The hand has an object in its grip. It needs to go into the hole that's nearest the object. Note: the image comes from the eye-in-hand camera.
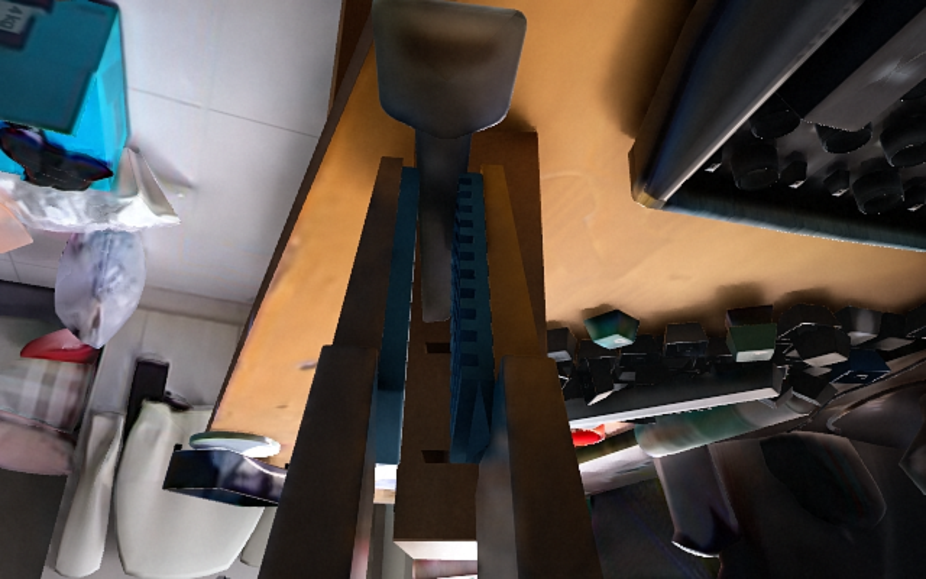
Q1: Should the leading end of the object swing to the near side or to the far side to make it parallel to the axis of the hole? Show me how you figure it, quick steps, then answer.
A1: If it were straight, the object would be seen about 24° from end-on
It's seen about 49° from end-on
Its tail end leans 49 - 24 = 25° to the far side, so its leading end points to the near side
So: Far side
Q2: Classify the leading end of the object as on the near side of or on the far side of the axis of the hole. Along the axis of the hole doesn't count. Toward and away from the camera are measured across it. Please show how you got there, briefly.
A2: Leading end at (436, 320), hole at (445, 348)
Gap along the axis ≈ 22.7 mm
Pushed straight in, it lands at (441, 360)
Its miss has a component of 11.5 px to the near side
Scale that way ≈ 4.13 px/mm
Offset = 11.5 / 4.13 = 2.8 mm
So: Near side
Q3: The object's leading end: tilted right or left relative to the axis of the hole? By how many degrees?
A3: 8 deg left
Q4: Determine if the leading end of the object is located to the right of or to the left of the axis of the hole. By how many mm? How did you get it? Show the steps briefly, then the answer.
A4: Leading end at (436, 320), hole at (445, 348)
Gap along the axis ≈ 22.7 mm
Pushed straight in, it lands at (441, 360)
Its miss has a component of 4.9 px left
Scale that way ≈ 4.39 px/mm
Offset = 4.9 / 4.39 = 1.1 mm
So: 1.1 mm left
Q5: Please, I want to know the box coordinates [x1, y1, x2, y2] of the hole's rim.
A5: [424, 342, 465, 353]
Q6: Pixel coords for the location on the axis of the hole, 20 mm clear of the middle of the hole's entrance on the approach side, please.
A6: (440, 312)
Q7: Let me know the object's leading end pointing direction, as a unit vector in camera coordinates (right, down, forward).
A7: [-0.07, 0.79, 0.61]
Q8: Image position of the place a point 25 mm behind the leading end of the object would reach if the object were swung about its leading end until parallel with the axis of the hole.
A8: (427, 259)
